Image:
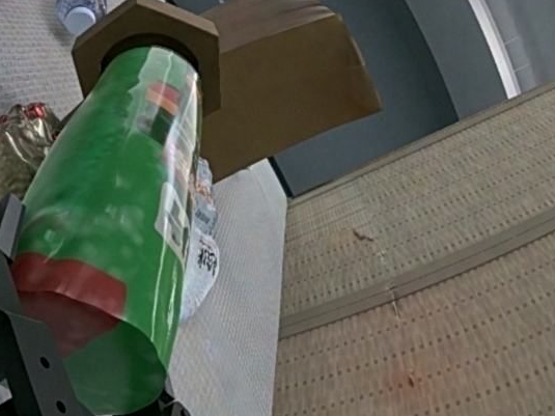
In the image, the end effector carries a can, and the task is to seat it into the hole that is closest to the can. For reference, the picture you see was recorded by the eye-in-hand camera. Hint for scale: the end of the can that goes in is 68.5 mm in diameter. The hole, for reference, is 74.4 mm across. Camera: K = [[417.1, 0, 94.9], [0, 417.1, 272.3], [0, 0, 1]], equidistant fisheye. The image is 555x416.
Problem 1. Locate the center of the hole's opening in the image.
x=149, y=79
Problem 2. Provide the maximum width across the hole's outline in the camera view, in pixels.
104 px
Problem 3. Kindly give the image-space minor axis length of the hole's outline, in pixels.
88 px
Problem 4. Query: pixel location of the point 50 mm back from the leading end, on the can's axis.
x=139, y=126
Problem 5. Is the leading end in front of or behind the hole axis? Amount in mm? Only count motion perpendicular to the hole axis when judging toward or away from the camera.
In front, 3.4 mm
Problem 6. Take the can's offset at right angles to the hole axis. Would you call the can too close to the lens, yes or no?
Yes
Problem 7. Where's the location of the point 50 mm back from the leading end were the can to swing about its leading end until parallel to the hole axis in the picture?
x=151, y=137
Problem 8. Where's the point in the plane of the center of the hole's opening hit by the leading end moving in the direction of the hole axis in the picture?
x=150, y=75
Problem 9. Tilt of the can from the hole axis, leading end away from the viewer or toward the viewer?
Away
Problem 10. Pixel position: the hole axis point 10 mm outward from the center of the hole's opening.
x=150, y=85
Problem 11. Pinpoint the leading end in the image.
x=150, y=94
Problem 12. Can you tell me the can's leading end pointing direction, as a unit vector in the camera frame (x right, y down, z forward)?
[0.24, -0.71, 0.66]
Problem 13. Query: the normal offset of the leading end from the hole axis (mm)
3.4 mm
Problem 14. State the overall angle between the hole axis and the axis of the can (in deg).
11°
